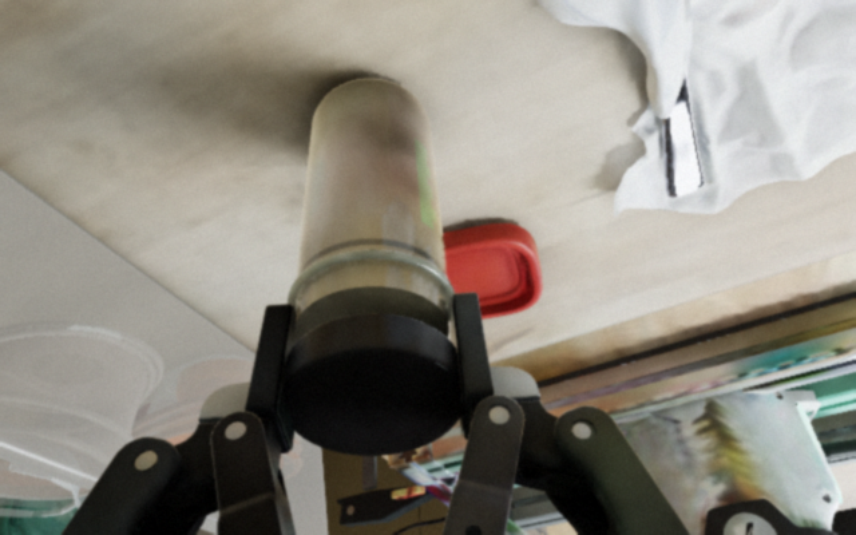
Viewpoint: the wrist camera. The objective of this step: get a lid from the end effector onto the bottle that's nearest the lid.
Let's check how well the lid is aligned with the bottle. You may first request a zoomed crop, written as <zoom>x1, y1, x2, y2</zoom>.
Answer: <zoom>210, 190, 540, 520</zoom>
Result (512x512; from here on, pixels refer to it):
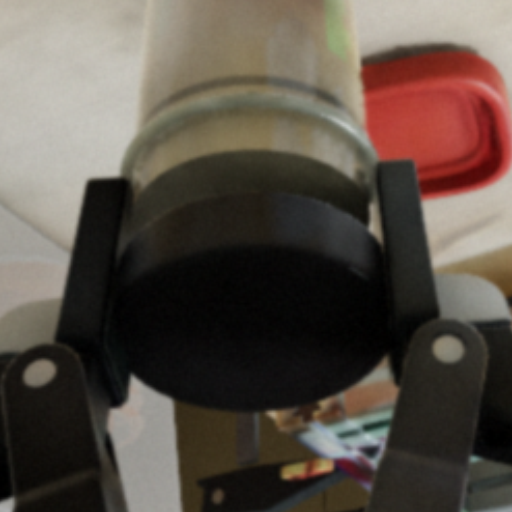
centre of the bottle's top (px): [252, 224]
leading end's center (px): [255, 285]
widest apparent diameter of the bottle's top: 239 px
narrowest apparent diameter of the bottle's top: 135 px
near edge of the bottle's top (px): [251, 148]
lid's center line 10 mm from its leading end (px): [254, 331]
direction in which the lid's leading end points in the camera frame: [-0.06, -0.66, 0.75]
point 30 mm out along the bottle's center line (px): [253, 373]
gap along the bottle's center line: 11.5 mm
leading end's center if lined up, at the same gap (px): [252, 277]
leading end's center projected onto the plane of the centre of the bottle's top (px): [254, 232]
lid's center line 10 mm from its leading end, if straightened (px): [255, 335]

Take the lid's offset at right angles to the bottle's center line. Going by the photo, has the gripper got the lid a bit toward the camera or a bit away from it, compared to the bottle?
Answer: A bit away from the camera, 2.9 mm.

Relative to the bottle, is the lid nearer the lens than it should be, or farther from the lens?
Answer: Farther

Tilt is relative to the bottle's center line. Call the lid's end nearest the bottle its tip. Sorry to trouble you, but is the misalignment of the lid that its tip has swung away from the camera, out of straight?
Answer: Yes

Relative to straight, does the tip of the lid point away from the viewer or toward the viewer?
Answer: away
